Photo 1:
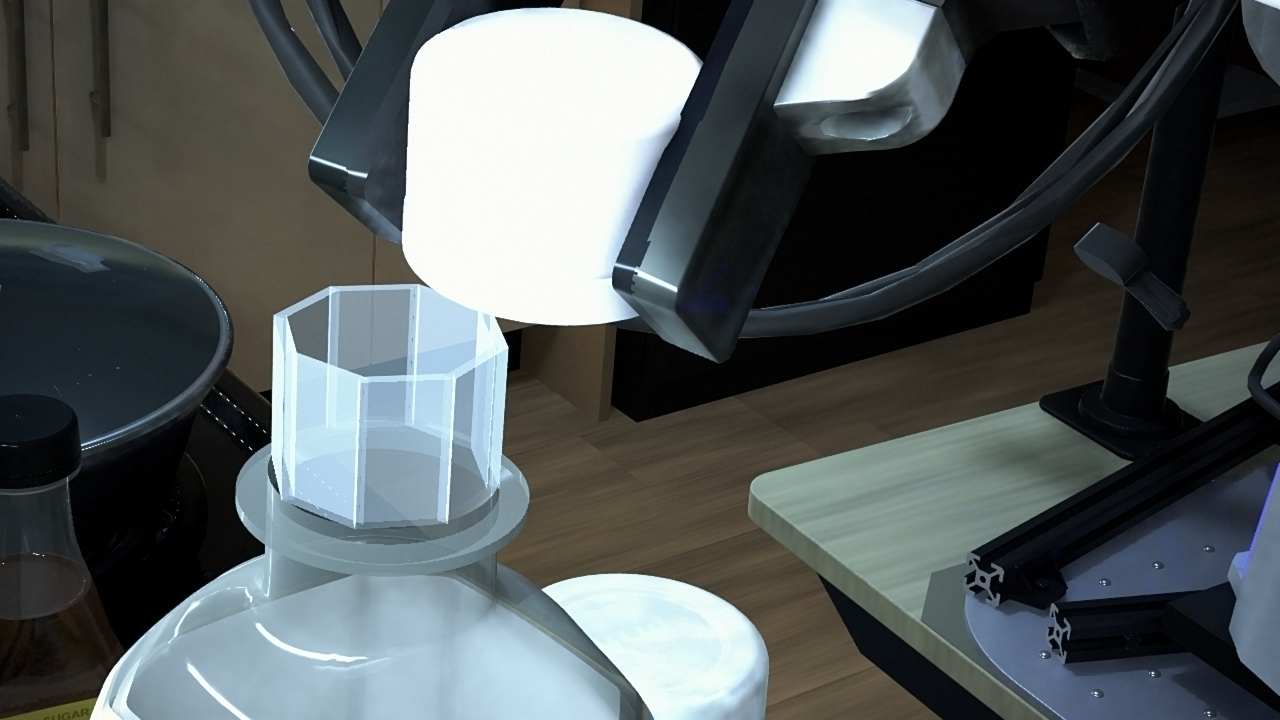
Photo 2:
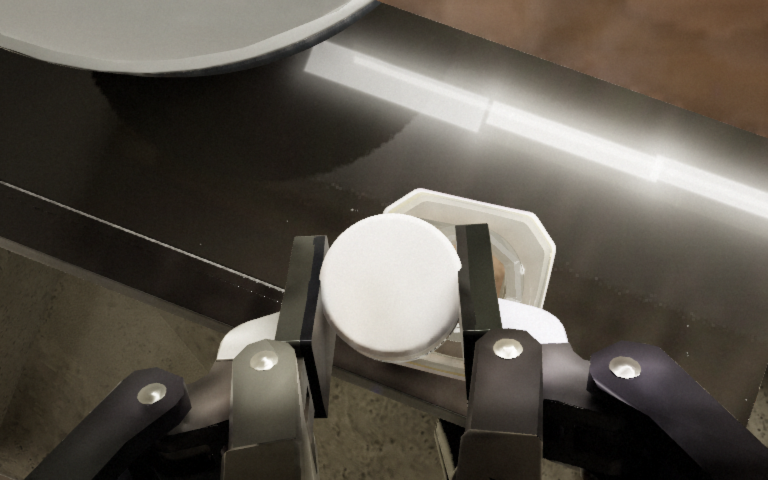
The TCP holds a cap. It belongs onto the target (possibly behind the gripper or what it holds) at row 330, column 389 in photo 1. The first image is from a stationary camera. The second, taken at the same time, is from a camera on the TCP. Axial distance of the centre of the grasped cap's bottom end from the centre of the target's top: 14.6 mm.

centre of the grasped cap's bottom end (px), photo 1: [554, 248]
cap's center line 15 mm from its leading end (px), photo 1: [562, 120]
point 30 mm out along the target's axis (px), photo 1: [398, 73]
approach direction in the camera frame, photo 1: [-0.08, 0.89, 0.44]
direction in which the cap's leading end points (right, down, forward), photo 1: [-0.08, 0.84, 0.53]
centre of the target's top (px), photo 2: [472, 282]
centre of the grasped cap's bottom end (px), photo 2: [396, 294]
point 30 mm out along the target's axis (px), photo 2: [485, 280]
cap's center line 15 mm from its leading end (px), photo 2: [392, 288]
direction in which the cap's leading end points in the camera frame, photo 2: [0.08, 0.16, 0.98]
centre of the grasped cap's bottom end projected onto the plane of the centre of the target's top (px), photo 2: [396, 294]
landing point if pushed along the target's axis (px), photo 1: [545, 373]

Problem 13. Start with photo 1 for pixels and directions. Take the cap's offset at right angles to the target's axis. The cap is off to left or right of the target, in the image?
Right

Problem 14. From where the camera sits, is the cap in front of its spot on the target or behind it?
in front

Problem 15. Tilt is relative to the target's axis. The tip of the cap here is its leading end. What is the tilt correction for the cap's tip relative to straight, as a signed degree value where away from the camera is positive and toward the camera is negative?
-6.1°

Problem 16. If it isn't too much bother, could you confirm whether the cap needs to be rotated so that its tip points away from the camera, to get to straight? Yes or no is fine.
No

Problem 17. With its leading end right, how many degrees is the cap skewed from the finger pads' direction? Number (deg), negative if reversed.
0.4
